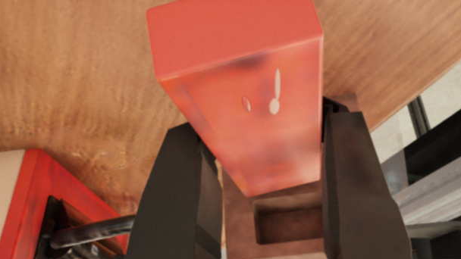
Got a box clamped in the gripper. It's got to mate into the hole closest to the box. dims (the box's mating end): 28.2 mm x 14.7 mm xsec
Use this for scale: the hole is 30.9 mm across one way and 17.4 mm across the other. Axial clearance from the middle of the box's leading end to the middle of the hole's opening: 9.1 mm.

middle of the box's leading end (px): [278, 170]
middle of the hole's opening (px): [296, 217]
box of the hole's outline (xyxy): [252, 189, 344, 245]
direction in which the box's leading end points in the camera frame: [0.16, 0.33, 0.93]
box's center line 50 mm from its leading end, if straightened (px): [260, 87]
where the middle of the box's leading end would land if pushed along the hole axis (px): [280, 181]
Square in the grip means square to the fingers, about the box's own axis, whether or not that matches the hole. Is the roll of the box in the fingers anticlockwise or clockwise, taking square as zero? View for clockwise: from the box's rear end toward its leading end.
anticlockwise
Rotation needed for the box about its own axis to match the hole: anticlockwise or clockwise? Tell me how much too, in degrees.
clockwise, 6 degrees
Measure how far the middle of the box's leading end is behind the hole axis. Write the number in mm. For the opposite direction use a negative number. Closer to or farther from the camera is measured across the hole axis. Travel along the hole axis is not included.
15.2
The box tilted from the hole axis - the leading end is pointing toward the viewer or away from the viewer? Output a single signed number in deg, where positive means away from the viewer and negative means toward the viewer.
11
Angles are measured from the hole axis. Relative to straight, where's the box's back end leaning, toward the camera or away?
It's leaning toward the camera.
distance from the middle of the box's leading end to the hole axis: 15.6 mm
